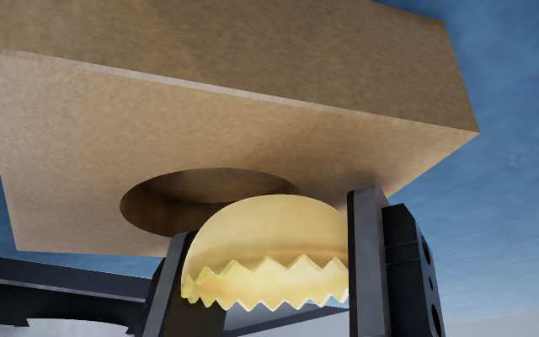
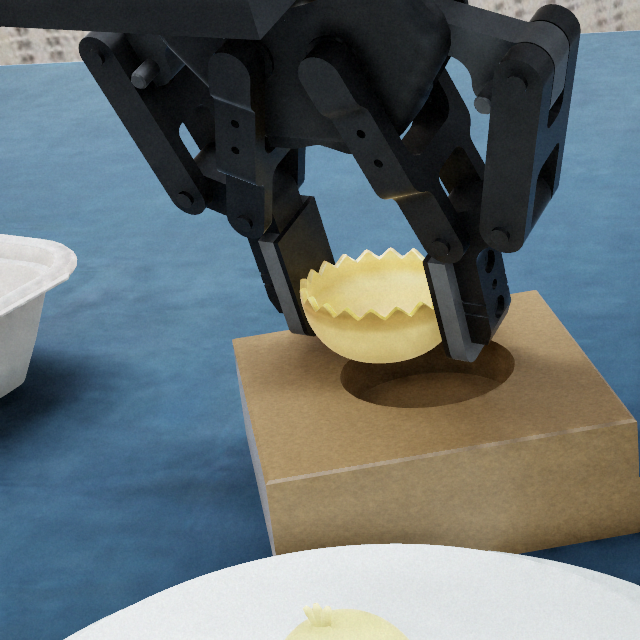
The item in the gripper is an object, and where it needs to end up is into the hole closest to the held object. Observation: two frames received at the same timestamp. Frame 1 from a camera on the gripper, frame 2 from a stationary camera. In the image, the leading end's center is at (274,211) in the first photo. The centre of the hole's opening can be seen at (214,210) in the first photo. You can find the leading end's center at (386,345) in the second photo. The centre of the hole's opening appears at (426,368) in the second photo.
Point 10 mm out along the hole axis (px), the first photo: (215,245)
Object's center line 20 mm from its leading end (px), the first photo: (278,288)
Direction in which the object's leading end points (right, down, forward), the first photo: [-0.04, -0.89, 0.45]
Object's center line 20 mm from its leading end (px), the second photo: (381,282)
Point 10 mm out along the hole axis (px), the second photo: (423,336)
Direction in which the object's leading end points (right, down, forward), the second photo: [0.09, 0.91, 0.40]
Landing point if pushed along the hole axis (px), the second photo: (387,354)
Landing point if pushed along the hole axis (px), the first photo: (273,201)
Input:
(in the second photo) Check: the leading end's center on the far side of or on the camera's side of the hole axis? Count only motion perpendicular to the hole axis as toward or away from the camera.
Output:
Far side
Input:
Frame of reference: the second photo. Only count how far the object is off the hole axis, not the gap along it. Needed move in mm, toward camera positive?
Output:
12.1 mm
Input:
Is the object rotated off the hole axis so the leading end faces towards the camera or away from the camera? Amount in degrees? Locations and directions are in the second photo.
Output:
Away, 1°
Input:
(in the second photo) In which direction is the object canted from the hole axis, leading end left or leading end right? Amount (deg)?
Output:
Left, 1°
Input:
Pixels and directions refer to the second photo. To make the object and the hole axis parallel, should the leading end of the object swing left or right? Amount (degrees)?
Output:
Right, 1°
